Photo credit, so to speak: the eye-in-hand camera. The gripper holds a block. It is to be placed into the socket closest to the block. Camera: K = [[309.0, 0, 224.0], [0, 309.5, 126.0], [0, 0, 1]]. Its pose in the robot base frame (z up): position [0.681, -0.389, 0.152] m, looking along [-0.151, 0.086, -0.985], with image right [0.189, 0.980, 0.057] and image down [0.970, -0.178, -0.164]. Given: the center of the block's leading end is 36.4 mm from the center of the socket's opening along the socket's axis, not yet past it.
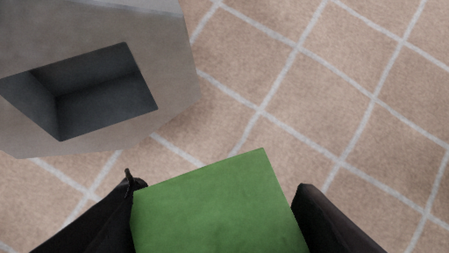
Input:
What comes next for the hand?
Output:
Swing the block's back end 2.7° toward the camera, pivoting on its leading end. Turn it 3.0° counterclockwise, as seen from its back end. Shift the block 24.6 mm left and 1.5 mm toward the camera. Then slide it straight in.
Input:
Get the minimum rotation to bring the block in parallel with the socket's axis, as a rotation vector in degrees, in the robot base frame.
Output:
[0, -3, 0]
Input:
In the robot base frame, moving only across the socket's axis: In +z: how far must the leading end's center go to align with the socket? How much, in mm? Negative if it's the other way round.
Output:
+5.5
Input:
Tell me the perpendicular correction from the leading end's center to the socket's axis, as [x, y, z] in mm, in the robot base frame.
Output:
[1.8, -23.9, 5.5]
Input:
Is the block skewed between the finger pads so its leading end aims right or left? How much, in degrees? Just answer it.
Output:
Left, 22.5°
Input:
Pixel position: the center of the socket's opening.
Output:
(87, 98)
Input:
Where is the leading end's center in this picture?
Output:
(198, 185)
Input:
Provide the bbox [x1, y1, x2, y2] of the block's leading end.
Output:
[119, 143, 262, 216]
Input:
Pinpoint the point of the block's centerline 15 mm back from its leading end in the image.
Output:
(216, 238)
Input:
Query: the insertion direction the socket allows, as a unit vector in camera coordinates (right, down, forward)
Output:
[-0.34, -0.83, 0.45]
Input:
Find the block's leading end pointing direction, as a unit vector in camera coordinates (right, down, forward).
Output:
[-0.34, -0.85, 0.40]
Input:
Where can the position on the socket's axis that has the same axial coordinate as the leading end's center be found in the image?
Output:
(107, 210)
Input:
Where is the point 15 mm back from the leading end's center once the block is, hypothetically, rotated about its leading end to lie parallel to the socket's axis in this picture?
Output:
(215, 238)
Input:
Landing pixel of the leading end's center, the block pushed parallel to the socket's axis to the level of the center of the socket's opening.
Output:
(166, 85)
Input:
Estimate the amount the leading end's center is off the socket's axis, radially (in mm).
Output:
24.6 mm
